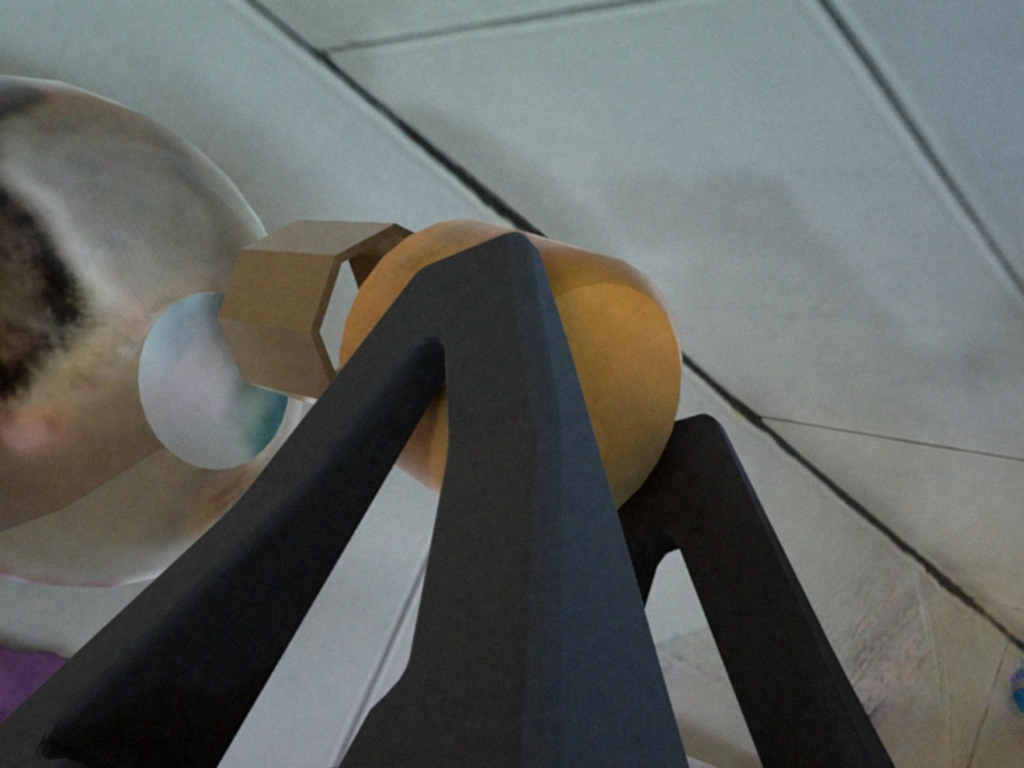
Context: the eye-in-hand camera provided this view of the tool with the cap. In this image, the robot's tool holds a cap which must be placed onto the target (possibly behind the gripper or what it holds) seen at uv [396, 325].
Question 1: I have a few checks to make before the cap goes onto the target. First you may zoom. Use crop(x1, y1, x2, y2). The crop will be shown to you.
crop(200, 60, 710, 570)
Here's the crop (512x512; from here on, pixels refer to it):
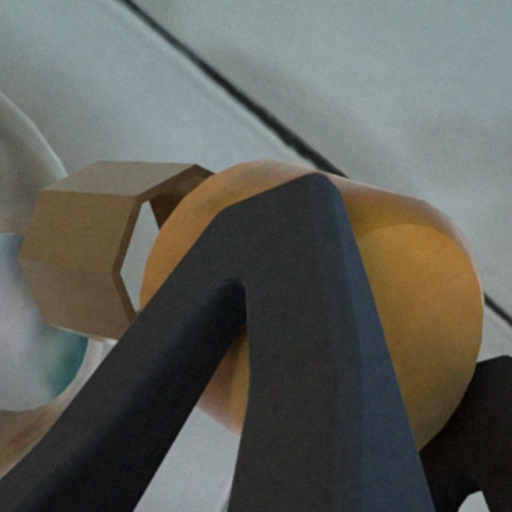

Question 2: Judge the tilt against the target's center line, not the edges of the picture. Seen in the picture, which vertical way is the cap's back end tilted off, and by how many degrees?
Down, 11°

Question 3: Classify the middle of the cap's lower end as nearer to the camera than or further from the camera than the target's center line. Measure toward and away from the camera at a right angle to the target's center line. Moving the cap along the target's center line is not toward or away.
nearer

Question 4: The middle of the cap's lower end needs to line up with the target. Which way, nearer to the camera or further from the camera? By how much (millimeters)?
3 mm further

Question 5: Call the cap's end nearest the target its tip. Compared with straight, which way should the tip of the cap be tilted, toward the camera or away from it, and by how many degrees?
Toward the camera, 5°

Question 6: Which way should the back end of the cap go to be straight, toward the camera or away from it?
Away from the camera, by 5°.
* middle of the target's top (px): [197, 266]
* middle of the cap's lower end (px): [255, 289]
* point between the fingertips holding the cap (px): [379, 291]
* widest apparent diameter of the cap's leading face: 262 px
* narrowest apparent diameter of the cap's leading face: 209 px
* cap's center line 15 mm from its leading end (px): [323, 324]
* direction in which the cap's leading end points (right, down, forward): [-0.57, -0.30, 0.76]
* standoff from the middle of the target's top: 17 mm
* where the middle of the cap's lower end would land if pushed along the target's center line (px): [178, 277]
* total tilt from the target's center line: 12 deg
